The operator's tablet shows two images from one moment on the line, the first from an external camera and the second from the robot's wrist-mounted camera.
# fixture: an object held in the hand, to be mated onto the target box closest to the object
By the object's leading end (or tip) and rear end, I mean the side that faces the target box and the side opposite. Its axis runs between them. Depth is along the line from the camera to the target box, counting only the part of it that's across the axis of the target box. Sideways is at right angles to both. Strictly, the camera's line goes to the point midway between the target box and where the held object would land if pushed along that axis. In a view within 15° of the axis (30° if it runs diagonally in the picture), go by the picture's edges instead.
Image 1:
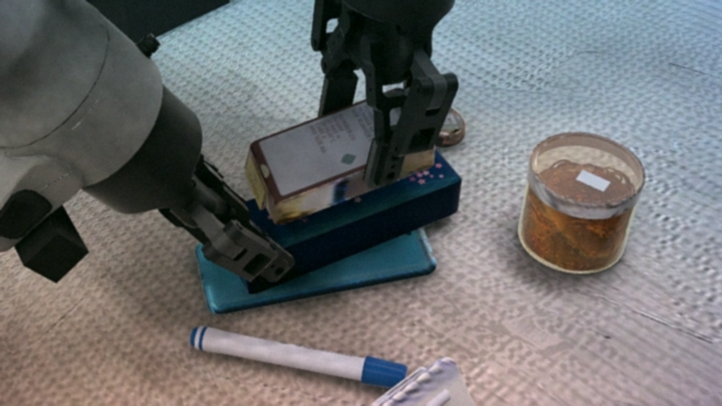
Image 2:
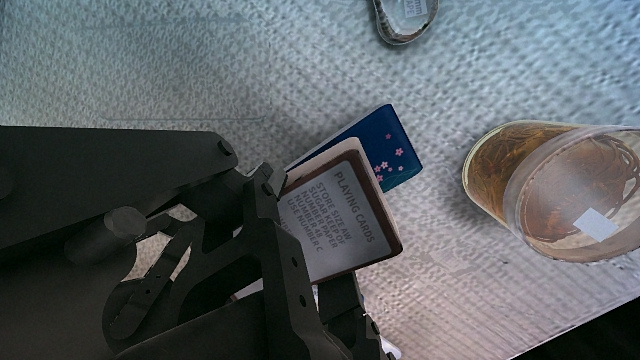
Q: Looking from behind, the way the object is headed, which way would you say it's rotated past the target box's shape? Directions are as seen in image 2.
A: Clockwise.

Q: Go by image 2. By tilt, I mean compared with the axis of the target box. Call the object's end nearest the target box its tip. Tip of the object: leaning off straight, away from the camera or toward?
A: Toward

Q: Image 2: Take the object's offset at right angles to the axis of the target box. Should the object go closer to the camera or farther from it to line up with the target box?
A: Closer

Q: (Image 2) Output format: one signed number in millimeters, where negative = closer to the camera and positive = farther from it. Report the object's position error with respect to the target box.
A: 2.4

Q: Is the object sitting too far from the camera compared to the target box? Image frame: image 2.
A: Yes
